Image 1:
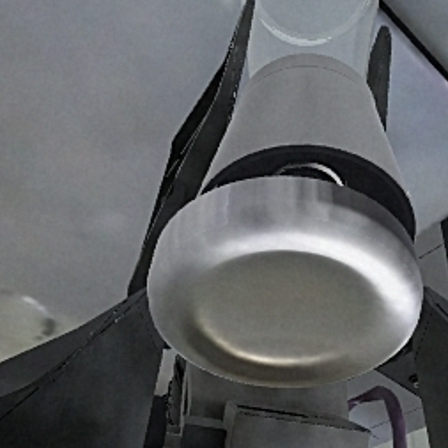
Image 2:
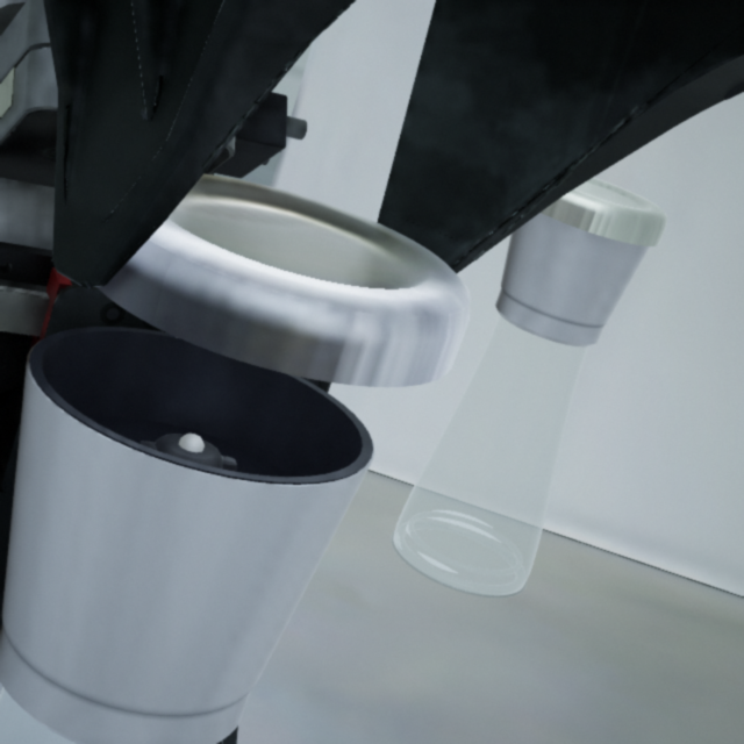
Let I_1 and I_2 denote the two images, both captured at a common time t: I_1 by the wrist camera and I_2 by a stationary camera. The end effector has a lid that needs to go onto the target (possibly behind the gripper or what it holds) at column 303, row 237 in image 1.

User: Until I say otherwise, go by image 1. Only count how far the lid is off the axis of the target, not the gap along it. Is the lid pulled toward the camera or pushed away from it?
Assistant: pulled

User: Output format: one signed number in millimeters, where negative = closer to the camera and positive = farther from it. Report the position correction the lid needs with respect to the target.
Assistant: 5

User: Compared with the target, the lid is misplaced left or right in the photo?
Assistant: Left
